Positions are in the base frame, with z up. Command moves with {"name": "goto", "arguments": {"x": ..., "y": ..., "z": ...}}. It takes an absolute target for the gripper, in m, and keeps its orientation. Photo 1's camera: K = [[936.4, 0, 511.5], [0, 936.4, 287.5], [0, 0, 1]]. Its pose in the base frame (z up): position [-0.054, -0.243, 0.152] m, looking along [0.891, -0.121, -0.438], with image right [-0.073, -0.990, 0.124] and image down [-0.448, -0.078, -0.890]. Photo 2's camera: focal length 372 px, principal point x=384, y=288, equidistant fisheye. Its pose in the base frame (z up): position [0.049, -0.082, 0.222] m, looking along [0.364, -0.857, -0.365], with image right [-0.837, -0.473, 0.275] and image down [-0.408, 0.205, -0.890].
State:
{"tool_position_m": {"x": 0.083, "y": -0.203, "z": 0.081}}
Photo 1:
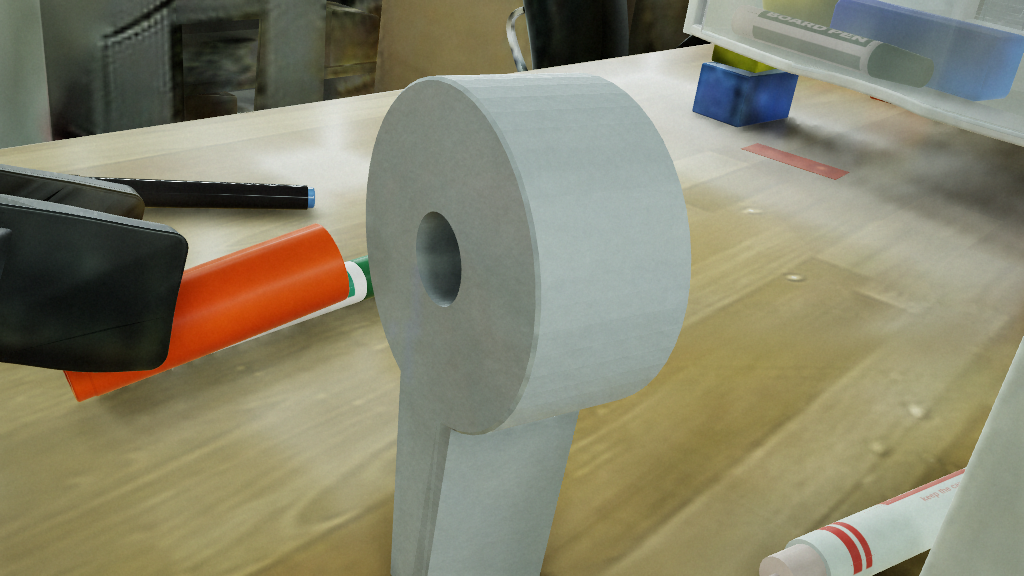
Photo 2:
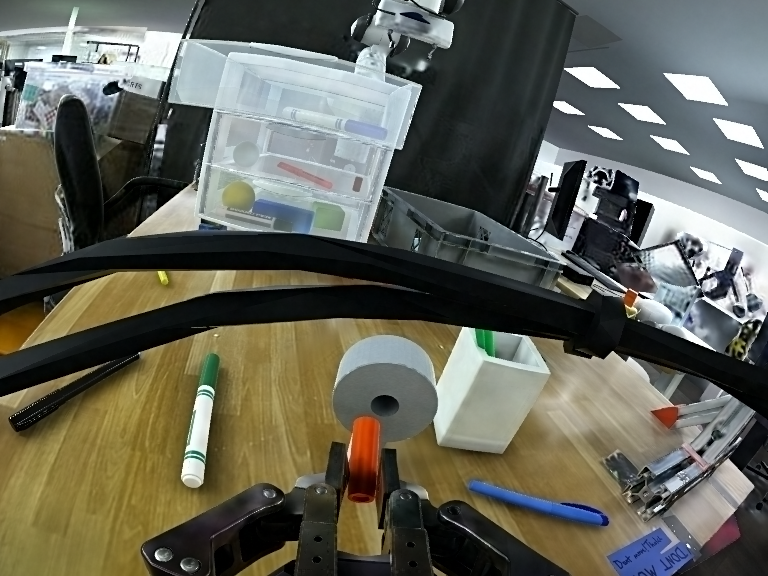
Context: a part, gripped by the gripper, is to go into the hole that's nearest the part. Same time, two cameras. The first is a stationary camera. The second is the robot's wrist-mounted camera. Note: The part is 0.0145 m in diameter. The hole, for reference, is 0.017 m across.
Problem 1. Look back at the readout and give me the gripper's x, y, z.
{"x": 0.083, "y": -0.203, "z": 0.081}
